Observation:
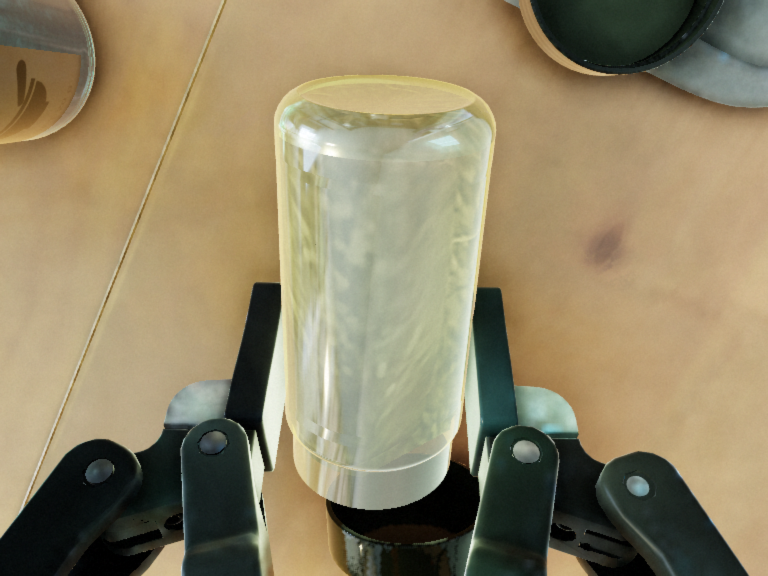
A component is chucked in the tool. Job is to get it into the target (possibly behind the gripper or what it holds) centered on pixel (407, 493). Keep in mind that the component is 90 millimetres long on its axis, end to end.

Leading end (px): (372, 449)
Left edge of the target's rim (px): (329, 496)
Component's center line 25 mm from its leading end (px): (375, 369)
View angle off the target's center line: 56.9°
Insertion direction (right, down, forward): [0.03, 0.96, 0.27]
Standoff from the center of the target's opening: 15.6 mm
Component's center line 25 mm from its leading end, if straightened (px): (368, 358)
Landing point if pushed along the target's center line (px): (374, 503)
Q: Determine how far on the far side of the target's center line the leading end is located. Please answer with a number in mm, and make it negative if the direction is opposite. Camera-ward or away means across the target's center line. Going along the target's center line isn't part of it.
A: -3.9
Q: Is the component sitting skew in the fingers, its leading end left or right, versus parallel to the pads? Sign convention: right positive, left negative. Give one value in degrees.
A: -1.3
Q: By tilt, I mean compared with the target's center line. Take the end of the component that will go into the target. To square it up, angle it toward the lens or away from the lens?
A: Toward the lens
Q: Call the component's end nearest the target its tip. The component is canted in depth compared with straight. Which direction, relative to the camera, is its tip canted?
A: Away from the camera
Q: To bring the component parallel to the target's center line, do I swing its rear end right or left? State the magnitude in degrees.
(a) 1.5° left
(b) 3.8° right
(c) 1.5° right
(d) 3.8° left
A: d
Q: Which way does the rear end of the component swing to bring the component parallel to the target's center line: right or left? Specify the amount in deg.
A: Left, 3.8°
